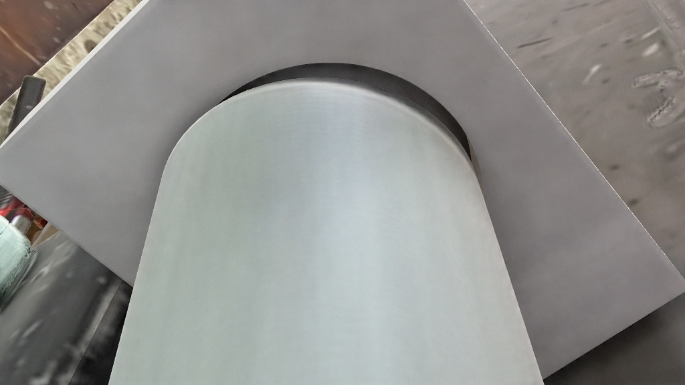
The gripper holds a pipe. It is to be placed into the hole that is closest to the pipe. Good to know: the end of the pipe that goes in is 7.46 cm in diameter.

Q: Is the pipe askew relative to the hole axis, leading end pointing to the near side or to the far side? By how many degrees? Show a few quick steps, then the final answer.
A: If it were straight, the pipe would be seen about 31° from end-on
It's seen about 39° from end-on
Its tail end leans 39 - 31 = 8° to the far side, so its leading end points to the near side
Answer: 8° to the near side

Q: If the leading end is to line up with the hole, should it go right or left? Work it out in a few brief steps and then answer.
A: Leading end at (320, 216), hole at (330, 210)
Gap along the axis ≈ 6.9 mm
Pushed straight in, it lands at (320, 201)
Its miss has a component of 10.0 px left
Scale that way ≈ 4.12 px/mm
Offset = 10.0 / 4.12 = 2.4 mm
Answer: Right

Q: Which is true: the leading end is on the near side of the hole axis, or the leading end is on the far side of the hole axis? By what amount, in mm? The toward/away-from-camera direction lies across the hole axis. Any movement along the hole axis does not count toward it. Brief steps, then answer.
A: Leading end at (320, 216), hole at (330, 210)
Gap along the axis ≈ 6.9 mm
Pushed straight in, it lands at (320, 201)
Its miss has a component of 9.1 px to the near side
Scale that way ≈ 3.57 px/mm
Offset = 9.1 / 3.57 = 2.5 mm
Answer: 2.5 mm to the near side
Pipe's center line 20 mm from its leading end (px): (322, 276)
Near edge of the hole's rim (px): (324, 61)
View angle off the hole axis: 30°
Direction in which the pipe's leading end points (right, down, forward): [-0.04, -0.61, 0.79]
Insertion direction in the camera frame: [-0.04, -0.48, 0.88]
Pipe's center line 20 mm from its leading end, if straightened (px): (322, 265)
